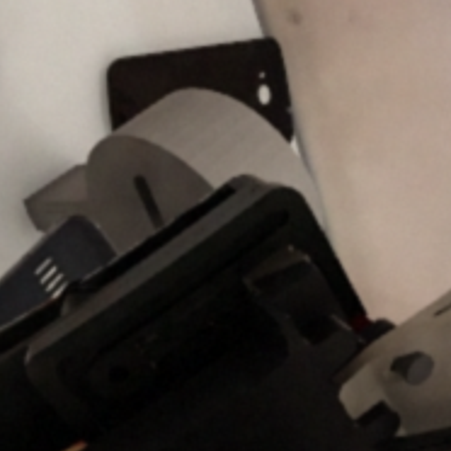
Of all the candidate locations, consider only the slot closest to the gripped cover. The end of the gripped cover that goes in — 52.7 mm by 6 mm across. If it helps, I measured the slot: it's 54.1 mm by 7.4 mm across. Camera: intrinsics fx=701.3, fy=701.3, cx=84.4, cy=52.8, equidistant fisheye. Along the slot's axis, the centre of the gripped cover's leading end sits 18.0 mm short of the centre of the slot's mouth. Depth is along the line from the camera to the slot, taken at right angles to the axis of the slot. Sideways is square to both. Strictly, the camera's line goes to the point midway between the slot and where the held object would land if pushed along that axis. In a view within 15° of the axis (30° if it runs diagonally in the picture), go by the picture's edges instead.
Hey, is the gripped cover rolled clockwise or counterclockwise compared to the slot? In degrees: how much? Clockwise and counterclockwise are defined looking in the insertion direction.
counterclockwise, 5°

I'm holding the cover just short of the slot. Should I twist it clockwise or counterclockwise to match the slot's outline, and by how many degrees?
Clockwise, 5 degrees.

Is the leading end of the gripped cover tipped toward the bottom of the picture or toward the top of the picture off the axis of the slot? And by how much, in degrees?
up, 9°

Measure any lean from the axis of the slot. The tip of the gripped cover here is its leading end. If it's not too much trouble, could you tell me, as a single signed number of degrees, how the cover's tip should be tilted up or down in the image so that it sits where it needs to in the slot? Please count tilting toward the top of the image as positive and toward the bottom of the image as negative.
-9°

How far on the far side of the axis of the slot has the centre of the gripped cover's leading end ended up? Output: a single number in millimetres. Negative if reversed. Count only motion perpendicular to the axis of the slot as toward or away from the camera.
1.9

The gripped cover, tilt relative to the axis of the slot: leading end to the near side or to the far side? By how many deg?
far side, 6°

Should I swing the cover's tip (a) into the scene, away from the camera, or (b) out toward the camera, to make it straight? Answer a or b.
b

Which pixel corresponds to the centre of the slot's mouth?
(166, 241)

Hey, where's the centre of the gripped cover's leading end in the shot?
(119, 261)

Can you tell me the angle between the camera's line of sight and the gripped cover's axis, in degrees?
59°

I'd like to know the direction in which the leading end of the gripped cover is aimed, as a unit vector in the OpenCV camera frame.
[0.59, -0.48, 0.65]

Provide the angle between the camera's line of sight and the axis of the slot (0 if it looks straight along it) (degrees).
61°

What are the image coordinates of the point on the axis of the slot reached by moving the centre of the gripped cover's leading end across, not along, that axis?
(130, 270)

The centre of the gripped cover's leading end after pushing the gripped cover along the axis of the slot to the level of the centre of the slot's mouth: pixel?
(155, 232)
